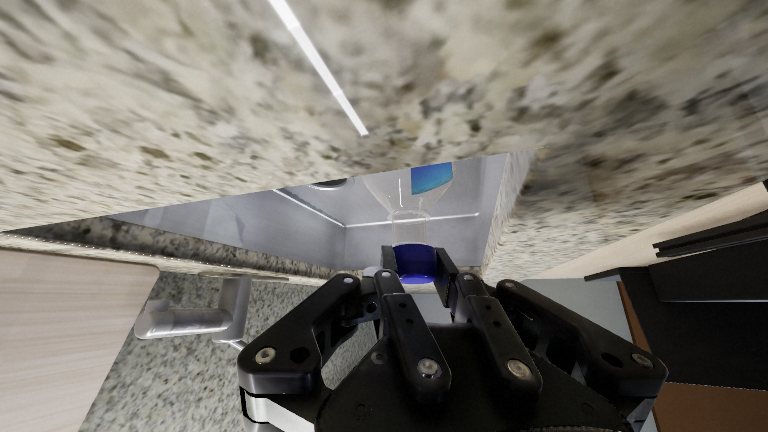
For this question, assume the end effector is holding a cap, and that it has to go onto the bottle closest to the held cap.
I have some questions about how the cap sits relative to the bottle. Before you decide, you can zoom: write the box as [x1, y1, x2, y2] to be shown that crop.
[390, 210, 490, 310]
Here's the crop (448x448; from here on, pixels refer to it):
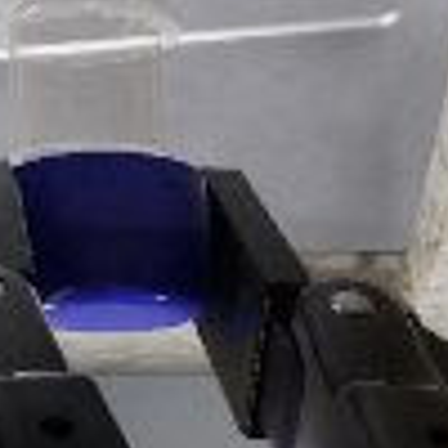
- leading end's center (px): (101, 181)
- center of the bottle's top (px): (87, 159)
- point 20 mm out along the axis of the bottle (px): (90, 287)
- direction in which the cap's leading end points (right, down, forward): [0.02, -0.91, 0.41]
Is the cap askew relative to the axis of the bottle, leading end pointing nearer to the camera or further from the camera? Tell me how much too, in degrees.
further, 5.9°
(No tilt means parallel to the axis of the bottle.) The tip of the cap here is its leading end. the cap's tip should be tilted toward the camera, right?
yes
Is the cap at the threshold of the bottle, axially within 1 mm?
no
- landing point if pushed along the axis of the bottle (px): (100, 140)
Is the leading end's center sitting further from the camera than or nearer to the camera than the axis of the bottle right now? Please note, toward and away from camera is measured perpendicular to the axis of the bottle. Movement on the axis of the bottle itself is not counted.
nearer
